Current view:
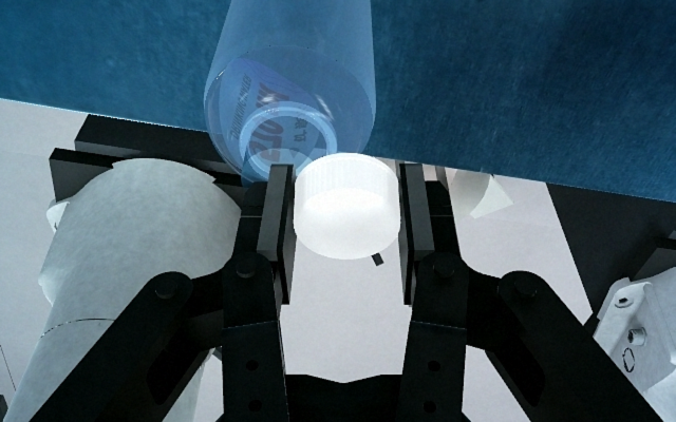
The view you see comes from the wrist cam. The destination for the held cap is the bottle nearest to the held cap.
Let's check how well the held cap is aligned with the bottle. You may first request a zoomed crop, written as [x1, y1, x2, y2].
[140, 0, 500, 360]
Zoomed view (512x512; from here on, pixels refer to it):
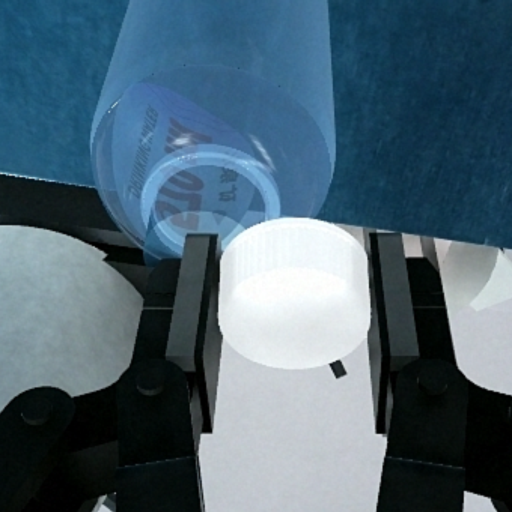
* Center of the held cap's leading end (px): (294, 272)
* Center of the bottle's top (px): (210, 211)
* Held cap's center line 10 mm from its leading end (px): (294, 307)
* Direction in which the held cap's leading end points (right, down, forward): [0.01, -0.75, 0.67]
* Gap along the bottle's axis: 17 mm
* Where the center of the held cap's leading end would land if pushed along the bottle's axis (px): (294, 221)
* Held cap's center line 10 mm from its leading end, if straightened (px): (294, 304)
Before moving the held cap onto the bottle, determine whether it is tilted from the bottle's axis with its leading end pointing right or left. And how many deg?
0.6° left
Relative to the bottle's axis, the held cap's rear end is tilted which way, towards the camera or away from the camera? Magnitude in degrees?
5.1° away
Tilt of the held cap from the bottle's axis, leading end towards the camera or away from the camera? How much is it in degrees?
5.1° towards
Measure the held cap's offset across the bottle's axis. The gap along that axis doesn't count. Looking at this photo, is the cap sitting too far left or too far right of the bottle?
It's sitting too far right.
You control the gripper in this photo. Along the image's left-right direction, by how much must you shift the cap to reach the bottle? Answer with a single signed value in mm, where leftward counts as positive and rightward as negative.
+19 mm
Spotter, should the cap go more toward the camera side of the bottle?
Yes
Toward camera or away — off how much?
1 mm away from the camera.
